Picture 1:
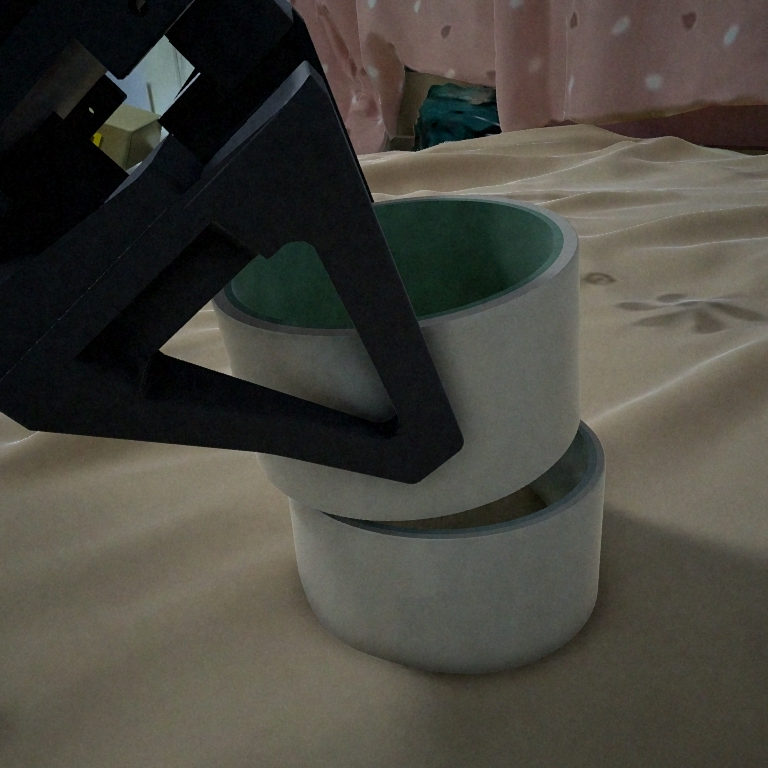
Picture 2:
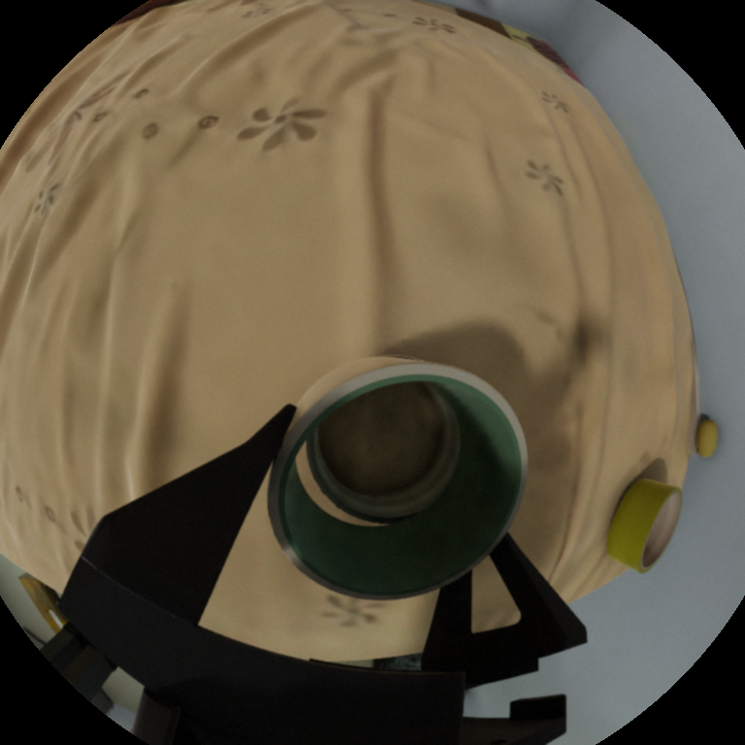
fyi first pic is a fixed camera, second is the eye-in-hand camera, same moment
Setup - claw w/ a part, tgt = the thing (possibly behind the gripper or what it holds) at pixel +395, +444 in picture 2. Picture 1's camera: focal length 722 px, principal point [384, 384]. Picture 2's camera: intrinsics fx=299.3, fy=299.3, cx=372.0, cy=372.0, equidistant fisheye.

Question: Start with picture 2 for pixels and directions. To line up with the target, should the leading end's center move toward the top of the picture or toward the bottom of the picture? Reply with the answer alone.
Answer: Up
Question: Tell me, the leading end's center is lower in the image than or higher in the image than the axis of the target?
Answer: Lower
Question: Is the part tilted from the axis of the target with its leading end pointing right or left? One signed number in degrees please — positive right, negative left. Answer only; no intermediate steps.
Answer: -3
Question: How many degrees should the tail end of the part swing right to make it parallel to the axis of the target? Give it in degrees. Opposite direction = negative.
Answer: -3
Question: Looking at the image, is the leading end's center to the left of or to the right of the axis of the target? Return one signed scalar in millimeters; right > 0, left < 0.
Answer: -7.5
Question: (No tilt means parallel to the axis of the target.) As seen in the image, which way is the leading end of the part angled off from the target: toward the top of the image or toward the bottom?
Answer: top
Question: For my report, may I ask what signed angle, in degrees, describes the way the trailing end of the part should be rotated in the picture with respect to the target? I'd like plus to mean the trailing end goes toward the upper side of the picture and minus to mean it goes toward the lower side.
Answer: +8°
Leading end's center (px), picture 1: [414, 412]
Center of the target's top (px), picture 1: [441, 447]
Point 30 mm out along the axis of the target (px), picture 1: [438, 342]
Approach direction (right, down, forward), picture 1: [0.06, 0.92, 0.39]
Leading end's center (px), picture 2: [382, 454]
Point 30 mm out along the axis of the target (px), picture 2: [410, 457]
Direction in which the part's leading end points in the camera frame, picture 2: [-0.17, -0.08, 0.98]
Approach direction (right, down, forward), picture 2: [-0.12, 0.06, 0.99]
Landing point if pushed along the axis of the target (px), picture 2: [379, 451]
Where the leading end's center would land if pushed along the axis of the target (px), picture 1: [415, 441]
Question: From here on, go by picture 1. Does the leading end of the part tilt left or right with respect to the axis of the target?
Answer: Right
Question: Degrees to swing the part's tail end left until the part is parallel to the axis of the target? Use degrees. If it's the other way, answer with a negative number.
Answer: -4
